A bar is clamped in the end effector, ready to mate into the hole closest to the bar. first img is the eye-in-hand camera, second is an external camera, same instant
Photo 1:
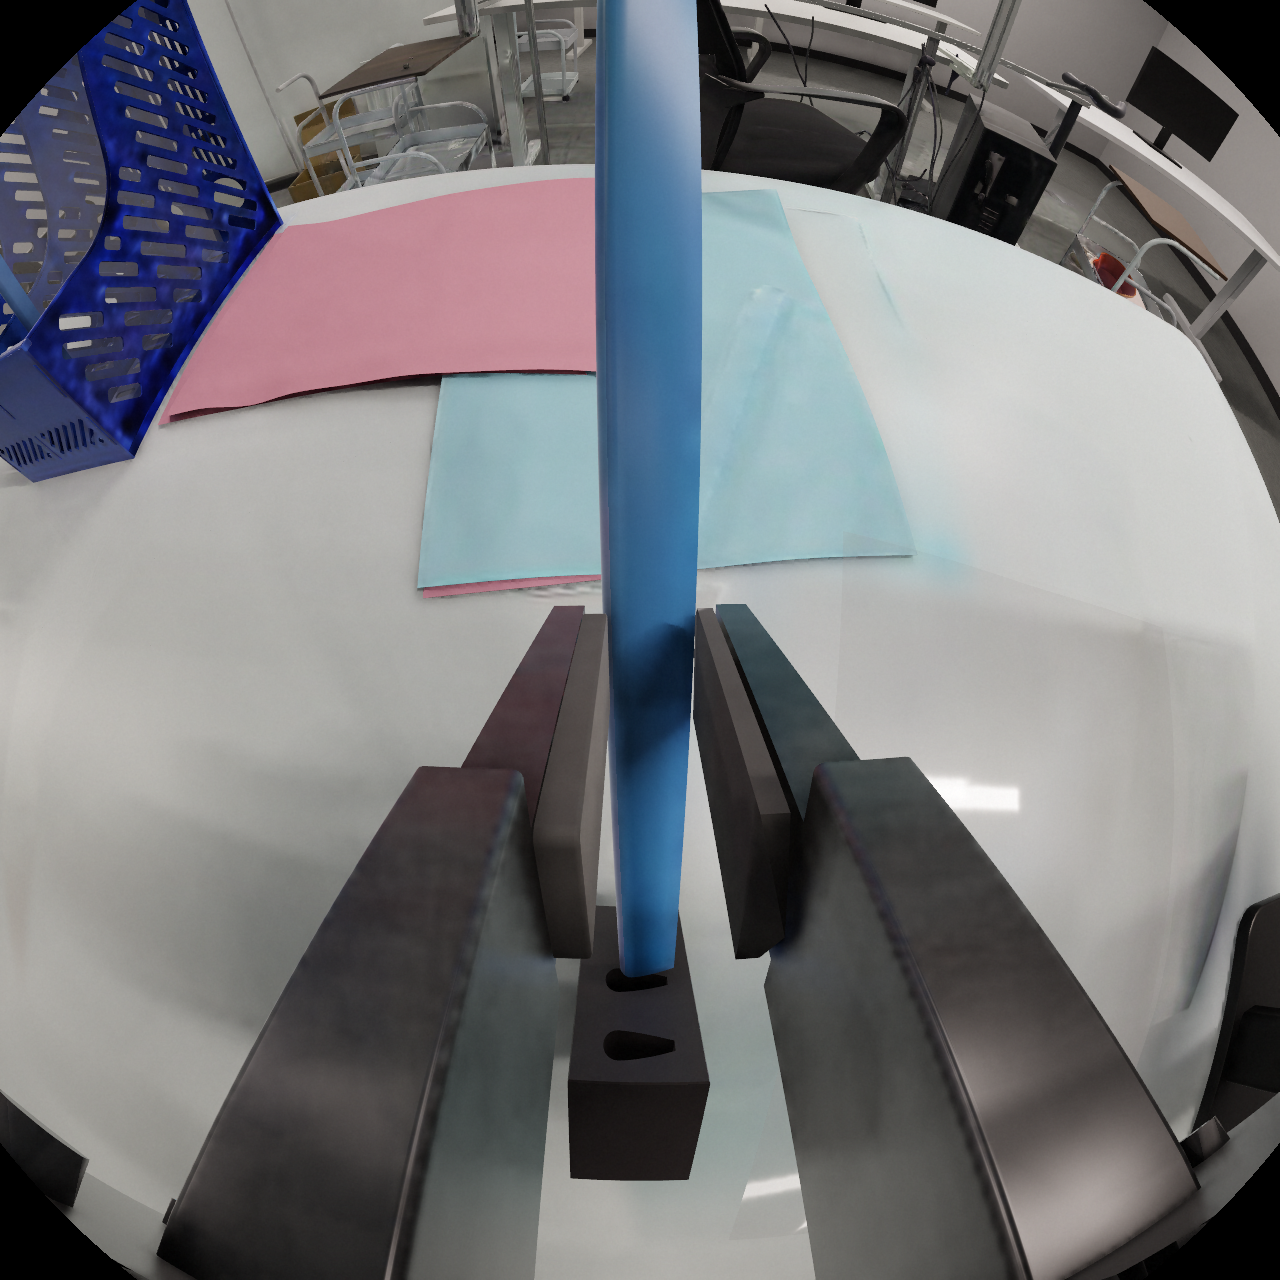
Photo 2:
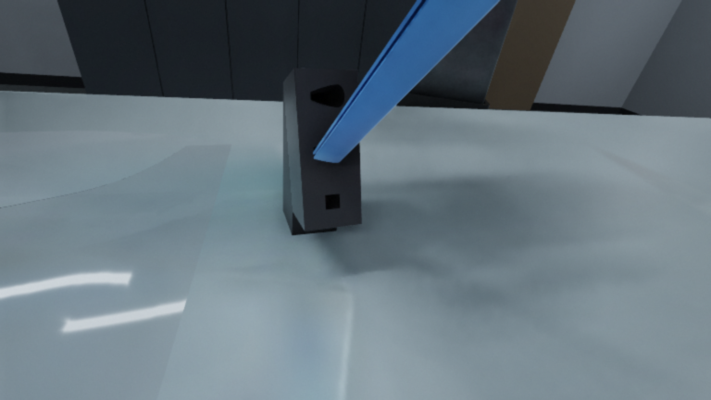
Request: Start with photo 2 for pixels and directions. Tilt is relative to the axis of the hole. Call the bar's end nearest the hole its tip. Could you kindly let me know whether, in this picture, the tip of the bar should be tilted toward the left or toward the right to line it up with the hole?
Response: The tip should be tilted toward the right.
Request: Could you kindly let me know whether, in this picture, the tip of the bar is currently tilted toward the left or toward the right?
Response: The tip is tilted toward the left.
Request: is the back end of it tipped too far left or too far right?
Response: right
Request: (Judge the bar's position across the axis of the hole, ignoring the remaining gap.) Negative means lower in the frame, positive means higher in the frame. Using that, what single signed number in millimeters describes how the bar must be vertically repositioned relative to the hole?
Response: +1.6 mm
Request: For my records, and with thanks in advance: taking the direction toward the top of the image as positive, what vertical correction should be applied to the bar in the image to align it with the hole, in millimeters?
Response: +1.6 mm
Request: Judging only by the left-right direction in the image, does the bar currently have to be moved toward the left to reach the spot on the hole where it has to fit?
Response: No
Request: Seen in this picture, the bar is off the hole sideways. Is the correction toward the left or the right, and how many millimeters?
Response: Toward the right, 2.3 mm
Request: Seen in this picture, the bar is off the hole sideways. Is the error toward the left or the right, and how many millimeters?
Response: Toward the left, 2.3 mm
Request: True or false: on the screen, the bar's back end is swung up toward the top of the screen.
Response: True
